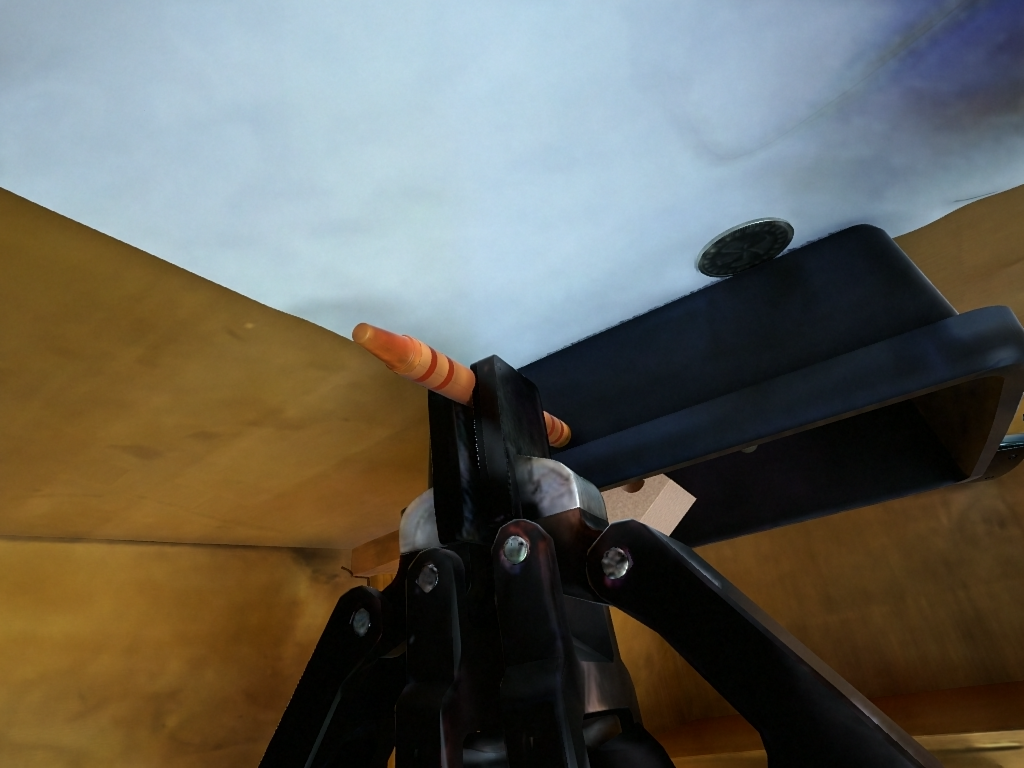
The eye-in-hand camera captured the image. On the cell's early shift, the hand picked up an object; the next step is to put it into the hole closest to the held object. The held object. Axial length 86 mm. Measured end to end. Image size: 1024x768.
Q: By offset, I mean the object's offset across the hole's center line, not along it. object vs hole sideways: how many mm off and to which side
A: 1.5 mm, left

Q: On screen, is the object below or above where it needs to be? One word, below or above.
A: above

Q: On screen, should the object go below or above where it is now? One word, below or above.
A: below

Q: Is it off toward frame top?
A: Yes

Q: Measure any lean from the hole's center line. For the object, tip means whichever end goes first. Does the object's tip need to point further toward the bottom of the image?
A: Yes

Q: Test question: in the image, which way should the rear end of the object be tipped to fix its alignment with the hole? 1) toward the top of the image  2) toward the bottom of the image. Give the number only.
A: 1
